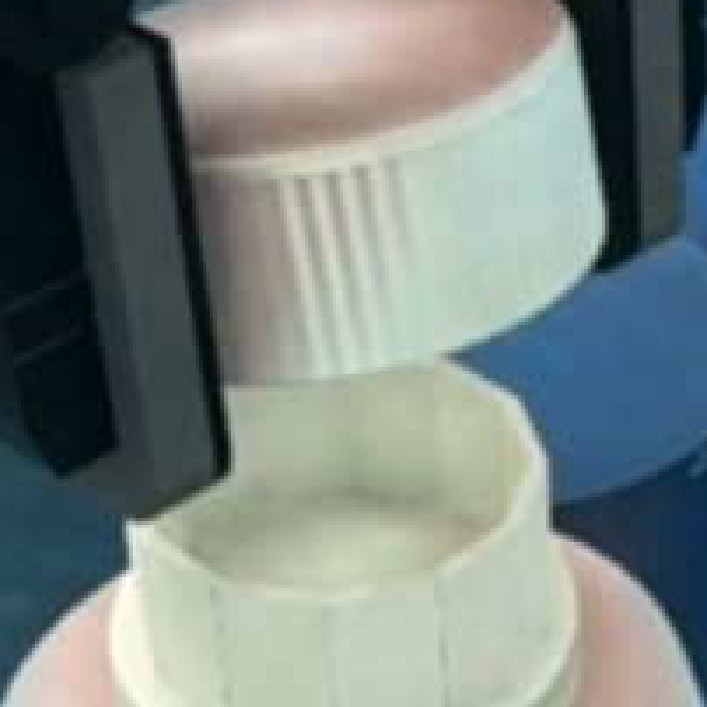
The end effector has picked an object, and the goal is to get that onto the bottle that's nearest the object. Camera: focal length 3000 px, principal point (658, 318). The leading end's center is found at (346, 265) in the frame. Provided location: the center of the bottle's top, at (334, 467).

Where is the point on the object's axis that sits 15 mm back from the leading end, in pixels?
(310, 83)
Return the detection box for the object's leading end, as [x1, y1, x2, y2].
[84, 157, 606, 390]
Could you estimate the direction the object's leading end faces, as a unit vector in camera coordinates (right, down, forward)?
[0.13, 0.89, 0.44]
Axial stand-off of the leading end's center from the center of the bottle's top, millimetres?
21 mm
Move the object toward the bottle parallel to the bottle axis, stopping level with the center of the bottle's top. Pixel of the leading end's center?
(362, 480)
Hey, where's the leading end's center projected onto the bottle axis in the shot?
(317, 252)
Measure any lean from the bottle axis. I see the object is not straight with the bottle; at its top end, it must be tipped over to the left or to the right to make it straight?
It must be tipped to the right.
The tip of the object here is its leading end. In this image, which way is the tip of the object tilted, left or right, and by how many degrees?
Right, 6 degrees
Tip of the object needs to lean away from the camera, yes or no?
Yes
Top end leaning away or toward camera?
away
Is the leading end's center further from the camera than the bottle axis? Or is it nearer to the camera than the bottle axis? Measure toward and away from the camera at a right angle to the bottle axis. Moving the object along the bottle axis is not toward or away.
Nearer
